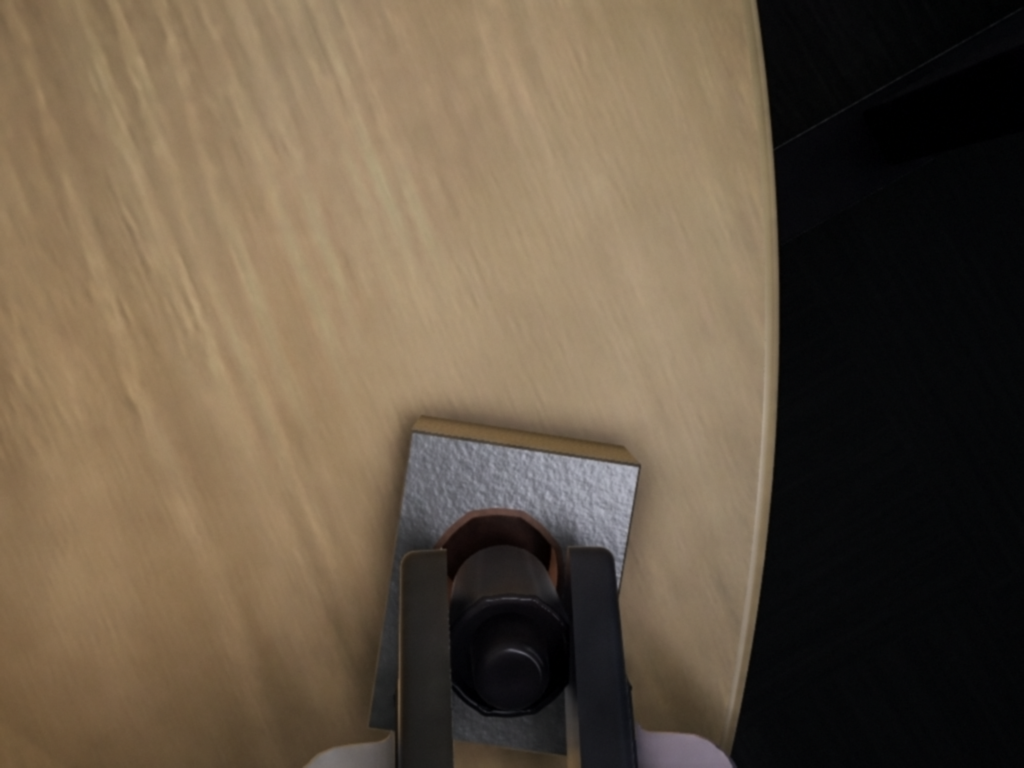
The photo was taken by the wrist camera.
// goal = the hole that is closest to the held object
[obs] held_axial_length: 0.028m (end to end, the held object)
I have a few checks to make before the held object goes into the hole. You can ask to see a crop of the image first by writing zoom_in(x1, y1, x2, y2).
zoom_in(410, 460, 670, 720)
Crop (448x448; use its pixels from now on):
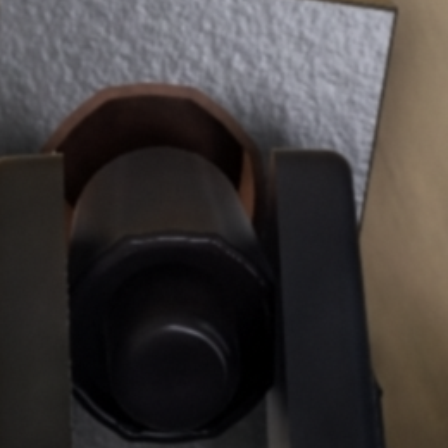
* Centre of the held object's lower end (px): [158, 227]
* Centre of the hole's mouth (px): [149, 197]
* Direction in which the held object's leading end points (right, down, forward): [-0.06, -0.19, 0.98]
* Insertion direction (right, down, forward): [-0.02, -0.08, 1.00]
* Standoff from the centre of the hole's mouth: 8.4 mm
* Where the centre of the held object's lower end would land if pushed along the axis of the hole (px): [157, 202]
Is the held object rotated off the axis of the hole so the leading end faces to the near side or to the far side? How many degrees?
Near side, 6.6 deg
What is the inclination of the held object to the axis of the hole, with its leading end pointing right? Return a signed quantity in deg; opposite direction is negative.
-2.0
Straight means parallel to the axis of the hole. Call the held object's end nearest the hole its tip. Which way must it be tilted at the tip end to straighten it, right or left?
right
